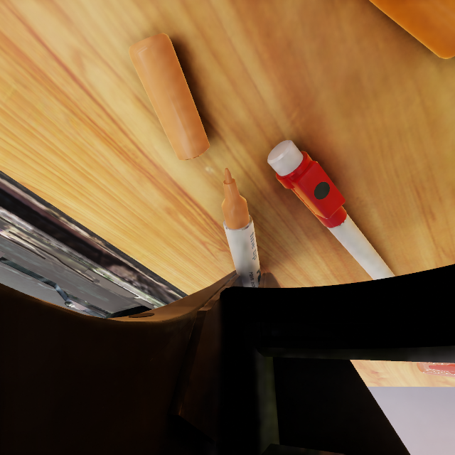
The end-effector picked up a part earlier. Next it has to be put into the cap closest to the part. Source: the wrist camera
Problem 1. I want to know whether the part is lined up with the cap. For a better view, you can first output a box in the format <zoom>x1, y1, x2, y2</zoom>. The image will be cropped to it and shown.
<zoom>170, 100, 330, 260</zoom>
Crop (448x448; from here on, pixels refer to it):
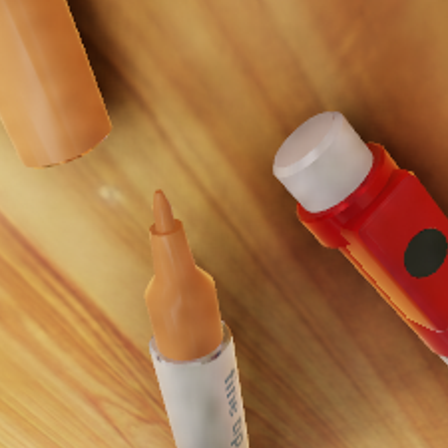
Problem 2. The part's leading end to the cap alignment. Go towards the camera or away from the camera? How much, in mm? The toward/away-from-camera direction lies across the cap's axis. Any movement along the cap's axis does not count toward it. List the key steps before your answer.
Leading end at (158, 191), cap at (66, 144)
Gap along the axis ≈ 6.7 mm
Pushed straight in, it lands at (141, 141)
Its miss has a component of 23.9 px towards the camera
Scale that way ≈ 2.92 px/mm
Offset = 23.9 / 2.92 = 8.2 mm
Final answer: away, 8.2 mm
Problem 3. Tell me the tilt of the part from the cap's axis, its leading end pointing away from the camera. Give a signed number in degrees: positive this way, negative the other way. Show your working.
Leading end at (158, 191)
30 mm back along its center line: (195, 366)
If it were straight, that would be at (214, 360)
The difference has a component of 0.1 px away from the camera
At about 4.28 px/mm, that's 0.1 / 4.28 = 0.0 mm
Its tail end leans asin(0.0 / 30) = 0° that way
Final answer: 0
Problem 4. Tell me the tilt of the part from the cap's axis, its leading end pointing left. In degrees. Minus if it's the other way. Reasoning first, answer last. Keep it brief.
Leading end at (158, 191)
30 mm back along its center line: (195, 366)
If it were straight, that would be at (214, 360)
The difference has a component of 19.5 px left
At about 6.33 px/mm, that's 19.5 / 6.33 = 3.1 mm
Its tail end leans asin(3.1 / 30) = 6° that way, so its leading end points right
Final answer: -6
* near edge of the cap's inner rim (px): (70, 160)
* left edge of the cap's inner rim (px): (27, 160)
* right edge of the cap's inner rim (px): (106, 129)
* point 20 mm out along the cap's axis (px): (119, 269)
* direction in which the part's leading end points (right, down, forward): [-0.19, -0.74, -0.65]
